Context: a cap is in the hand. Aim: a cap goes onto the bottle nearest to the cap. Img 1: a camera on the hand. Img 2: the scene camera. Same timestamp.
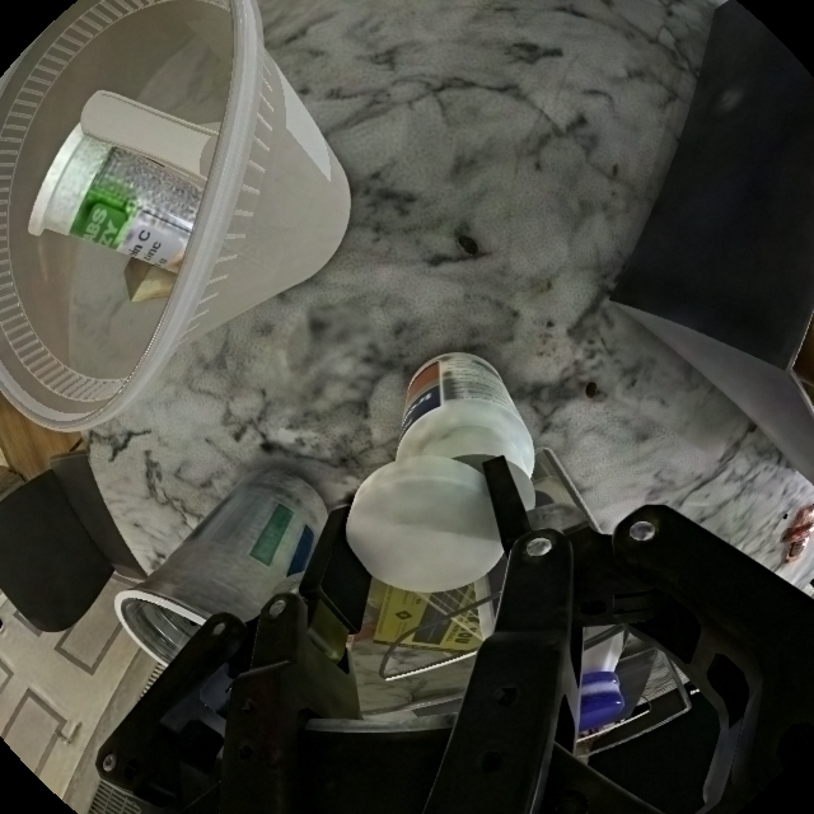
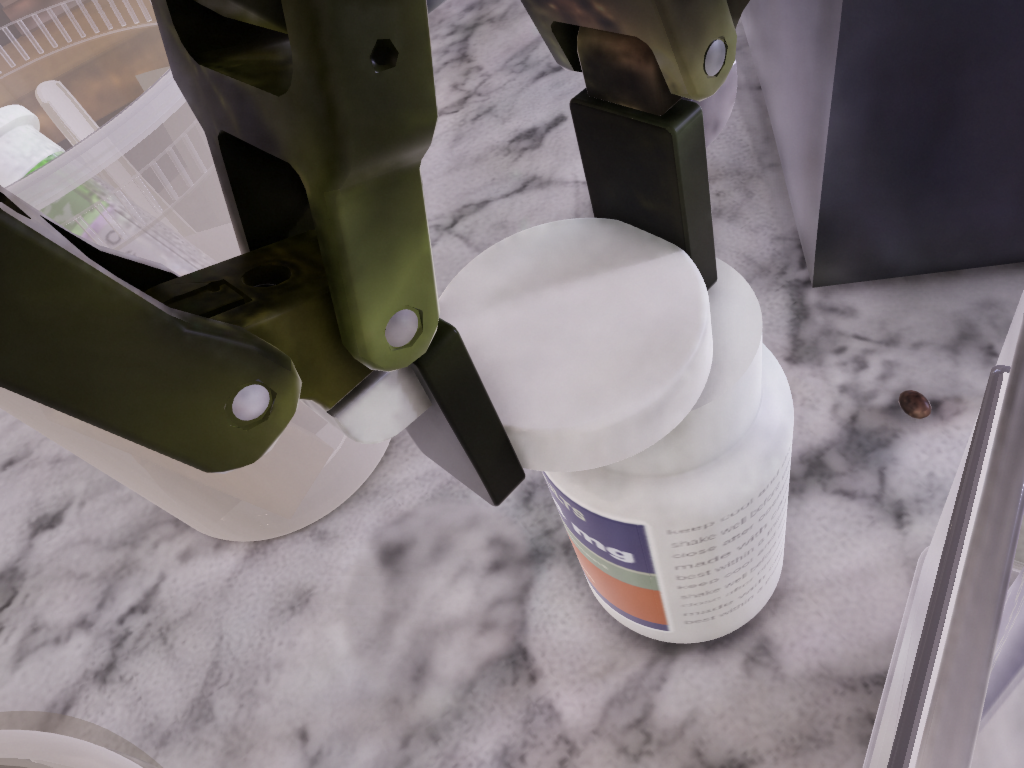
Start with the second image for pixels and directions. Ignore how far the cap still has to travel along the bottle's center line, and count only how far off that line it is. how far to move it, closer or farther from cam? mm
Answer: farther, 5.9 mm
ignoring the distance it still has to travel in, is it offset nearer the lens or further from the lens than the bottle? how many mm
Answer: nearer the lens, 5.9 mm
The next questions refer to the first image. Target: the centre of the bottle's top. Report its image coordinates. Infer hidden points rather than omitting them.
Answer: (472, 509)
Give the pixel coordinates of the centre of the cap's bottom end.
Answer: (427, 520)
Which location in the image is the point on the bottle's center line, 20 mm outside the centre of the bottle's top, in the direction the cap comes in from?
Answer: (478, 556)
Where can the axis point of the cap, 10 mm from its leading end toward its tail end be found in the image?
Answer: (426, 542)
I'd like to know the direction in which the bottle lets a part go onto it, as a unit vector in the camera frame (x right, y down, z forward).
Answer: [0.06, -0.40, 0.92]
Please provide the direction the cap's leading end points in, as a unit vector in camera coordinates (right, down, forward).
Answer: [0.07, -0.38, 0.92]
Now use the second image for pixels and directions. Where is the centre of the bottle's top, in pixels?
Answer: (642, 325)
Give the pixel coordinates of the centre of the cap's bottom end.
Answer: (573, 355)
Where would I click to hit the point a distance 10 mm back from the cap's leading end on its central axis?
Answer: (562, 317)
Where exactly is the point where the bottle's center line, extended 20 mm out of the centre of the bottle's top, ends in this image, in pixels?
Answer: (629, 243)
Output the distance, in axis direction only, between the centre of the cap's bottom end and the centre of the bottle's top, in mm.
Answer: 3.0 mm
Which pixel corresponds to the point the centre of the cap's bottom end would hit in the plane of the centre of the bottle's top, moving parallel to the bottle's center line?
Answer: (576, 366)
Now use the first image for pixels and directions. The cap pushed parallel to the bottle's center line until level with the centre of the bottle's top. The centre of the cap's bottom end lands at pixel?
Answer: (427, 513)
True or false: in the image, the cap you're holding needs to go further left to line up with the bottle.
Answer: False
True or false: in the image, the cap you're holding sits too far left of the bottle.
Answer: True
